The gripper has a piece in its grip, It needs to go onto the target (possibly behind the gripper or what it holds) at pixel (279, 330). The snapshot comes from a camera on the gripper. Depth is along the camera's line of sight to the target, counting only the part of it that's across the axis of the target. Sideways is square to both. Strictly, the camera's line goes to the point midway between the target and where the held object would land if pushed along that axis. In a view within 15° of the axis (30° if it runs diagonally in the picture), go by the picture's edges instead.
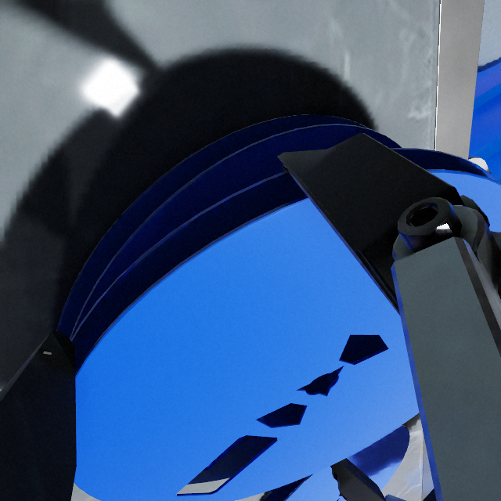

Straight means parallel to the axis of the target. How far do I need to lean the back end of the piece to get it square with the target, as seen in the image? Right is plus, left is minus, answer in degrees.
13°
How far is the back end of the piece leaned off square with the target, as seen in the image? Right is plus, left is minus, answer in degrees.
-13°
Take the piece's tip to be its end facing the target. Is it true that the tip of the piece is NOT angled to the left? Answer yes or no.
yes
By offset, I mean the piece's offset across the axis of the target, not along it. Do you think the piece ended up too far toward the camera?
Yes
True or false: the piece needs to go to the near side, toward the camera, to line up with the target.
False
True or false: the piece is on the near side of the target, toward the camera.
True
